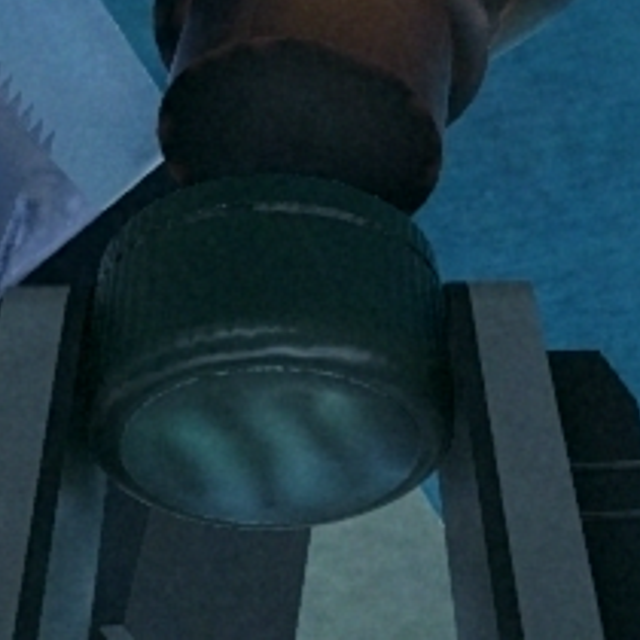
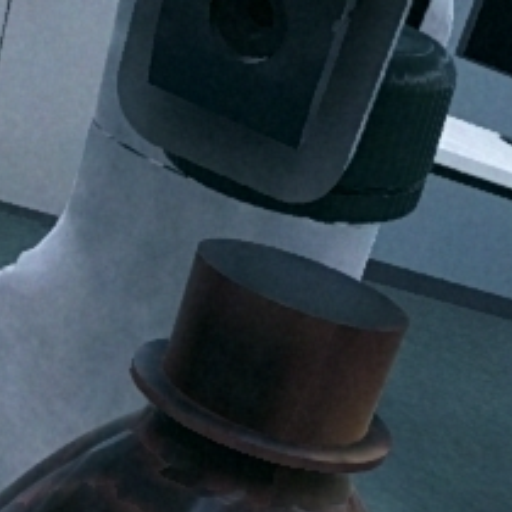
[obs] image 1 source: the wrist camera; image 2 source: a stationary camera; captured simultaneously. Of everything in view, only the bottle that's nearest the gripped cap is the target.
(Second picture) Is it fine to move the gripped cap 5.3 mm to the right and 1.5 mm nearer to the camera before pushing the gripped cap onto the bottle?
No. Tilt the gripped cap's rear end 7° to the right and 8° further from the camera, pivoting on its leading end. Then make that move, and slide it straight on.
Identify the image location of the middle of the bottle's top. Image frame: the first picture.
[298, 146]
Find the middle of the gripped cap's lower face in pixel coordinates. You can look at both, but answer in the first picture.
[269, 278]
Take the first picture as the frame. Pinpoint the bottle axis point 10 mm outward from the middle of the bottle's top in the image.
[281, 232]
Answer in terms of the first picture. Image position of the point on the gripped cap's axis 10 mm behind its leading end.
[270, 384]
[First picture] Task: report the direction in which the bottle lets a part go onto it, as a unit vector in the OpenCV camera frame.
[0.14, -0.58, 0.80]
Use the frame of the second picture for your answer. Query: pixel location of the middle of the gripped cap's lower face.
[291, 172]
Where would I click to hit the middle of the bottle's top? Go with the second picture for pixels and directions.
[305, 282]
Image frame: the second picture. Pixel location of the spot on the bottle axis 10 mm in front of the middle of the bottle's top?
[335, 195]
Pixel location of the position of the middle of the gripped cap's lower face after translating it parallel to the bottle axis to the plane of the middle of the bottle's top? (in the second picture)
[261, 262]
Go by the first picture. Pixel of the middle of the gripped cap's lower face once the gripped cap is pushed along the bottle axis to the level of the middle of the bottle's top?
[287, 189]
